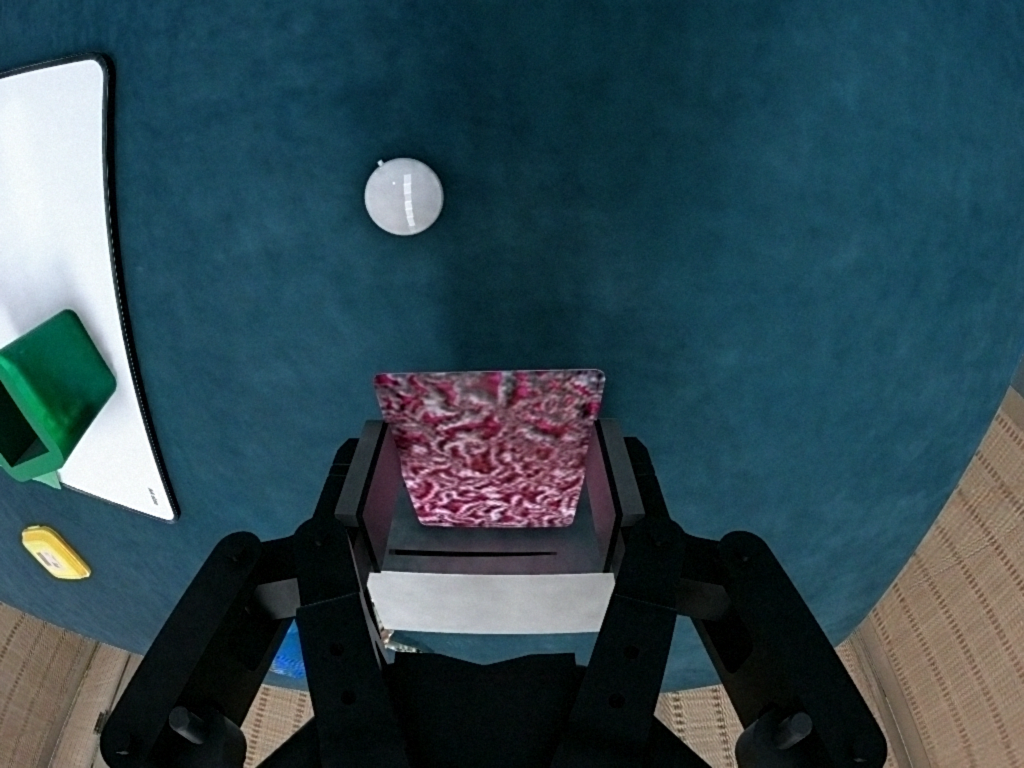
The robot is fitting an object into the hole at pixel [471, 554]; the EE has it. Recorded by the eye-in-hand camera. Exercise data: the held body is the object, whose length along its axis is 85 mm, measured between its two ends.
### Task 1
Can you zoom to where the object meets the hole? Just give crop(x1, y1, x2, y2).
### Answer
crop(290, 230, 740, 680)
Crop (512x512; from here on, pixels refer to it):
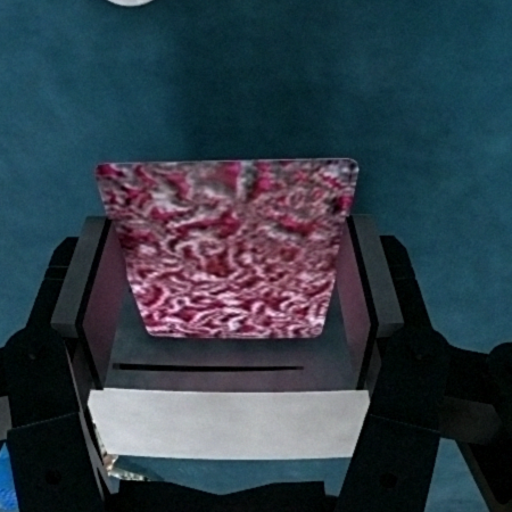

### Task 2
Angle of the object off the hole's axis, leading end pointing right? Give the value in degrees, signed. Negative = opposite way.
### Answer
1

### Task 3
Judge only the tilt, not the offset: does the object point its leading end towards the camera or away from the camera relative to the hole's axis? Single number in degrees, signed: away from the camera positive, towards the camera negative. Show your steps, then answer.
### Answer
If it were straight, the object would be seen about 40° from end-on
It's seen about 25° from end-on
Its rear end leans 40 - 25 = 15° towards the camera, so its leading end points away from the camera
Final answer: 15

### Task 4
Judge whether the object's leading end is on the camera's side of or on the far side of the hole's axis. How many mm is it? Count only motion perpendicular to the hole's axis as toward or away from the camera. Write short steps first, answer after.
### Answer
Leading end at (234, 337), hole at (206, 369)
Gap along the axis ≈ 5.0 mm
Pushed straight in, it lands at (234, 347)
Its miss has a component of 20.4 px away from the camera
Scale that way ≈ 2.37 px/mm
Offset = 20.4 / 2.37 = 8.6 mm
Final answer: far side, 8.6 mm

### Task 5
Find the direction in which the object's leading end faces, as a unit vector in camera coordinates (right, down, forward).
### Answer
[0.00, 0.66, 0.75]

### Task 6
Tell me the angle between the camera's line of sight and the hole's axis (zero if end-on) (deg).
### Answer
37°
